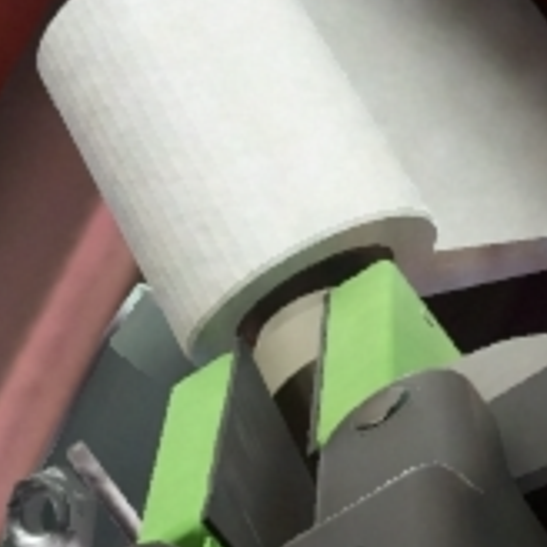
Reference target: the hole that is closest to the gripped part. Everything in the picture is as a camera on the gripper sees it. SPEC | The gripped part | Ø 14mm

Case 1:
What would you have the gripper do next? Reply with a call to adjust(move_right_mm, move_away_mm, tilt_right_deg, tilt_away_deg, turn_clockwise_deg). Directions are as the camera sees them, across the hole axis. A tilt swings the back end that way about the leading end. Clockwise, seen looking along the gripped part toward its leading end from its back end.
adjust(1.6, 2.4, 2, 6, 0)
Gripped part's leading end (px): (308, 319)
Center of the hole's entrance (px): (315, 297)
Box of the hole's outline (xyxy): [246, 251, 383, 341]
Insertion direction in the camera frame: [-0.43, -0.75, 0.50]
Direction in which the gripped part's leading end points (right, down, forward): [-0.36, -0.72, 0.59]
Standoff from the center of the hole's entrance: 2.4 mm
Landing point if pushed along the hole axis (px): (296, 298)
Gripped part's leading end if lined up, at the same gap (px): (327, 318)
